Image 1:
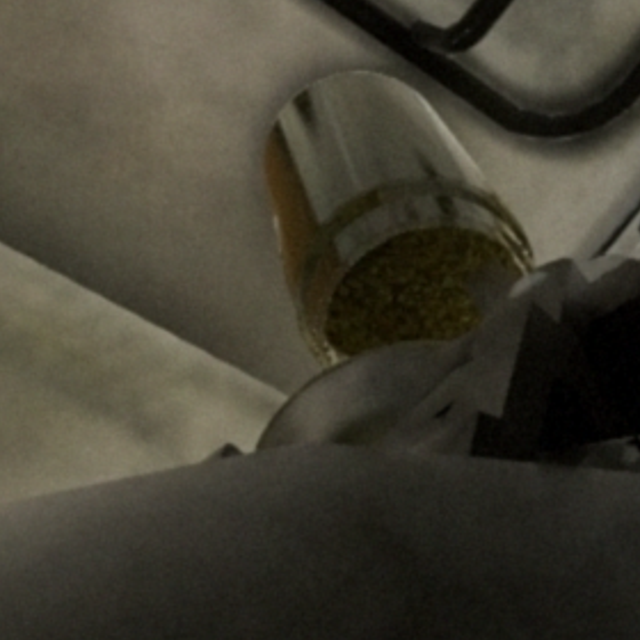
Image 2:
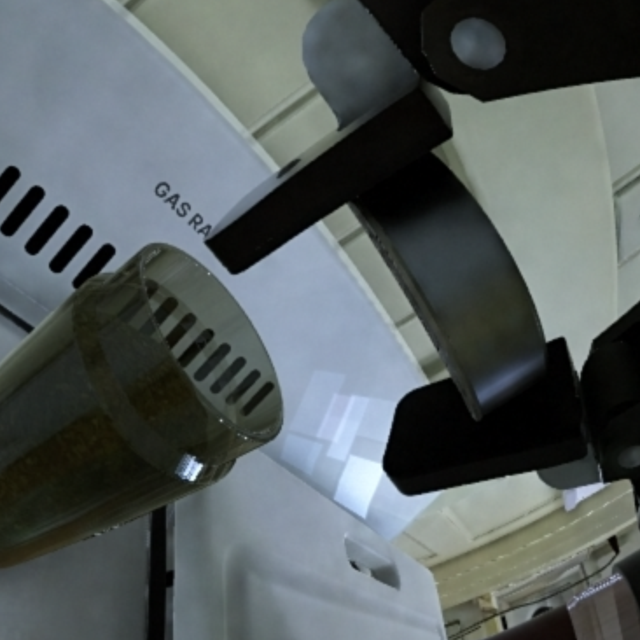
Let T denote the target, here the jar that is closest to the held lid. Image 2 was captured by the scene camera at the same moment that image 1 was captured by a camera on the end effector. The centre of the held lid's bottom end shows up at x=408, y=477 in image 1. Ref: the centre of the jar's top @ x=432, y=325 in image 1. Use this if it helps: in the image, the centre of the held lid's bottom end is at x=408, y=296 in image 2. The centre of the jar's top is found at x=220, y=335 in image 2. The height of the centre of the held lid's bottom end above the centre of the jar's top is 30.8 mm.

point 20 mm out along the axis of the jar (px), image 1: x=461, y=390
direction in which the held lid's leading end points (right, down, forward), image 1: [-0.18, -0.37, 0.91]
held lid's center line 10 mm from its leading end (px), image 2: x=457, y=265
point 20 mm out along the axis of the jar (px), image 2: x=315, y=272
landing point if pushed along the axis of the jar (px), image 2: x=260, y=386
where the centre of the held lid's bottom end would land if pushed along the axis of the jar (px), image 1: x=372, y=363
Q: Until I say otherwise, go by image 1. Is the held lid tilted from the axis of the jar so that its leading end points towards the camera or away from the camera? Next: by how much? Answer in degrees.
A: towards, 1°
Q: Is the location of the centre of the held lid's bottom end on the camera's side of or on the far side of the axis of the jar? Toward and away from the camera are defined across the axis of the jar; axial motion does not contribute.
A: far side
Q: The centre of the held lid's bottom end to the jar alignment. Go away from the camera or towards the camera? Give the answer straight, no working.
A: towards
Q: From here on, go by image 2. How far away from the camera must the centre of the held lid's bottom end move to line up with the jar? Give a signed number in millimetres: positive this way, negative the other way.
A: -3.9
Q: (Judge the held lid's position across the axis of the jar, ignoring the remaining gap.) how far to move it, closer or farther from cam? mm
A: closer, 3.9 mm
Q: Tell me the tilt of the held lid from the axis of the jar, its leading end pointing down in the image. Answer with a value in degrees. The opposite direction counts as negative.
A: 0
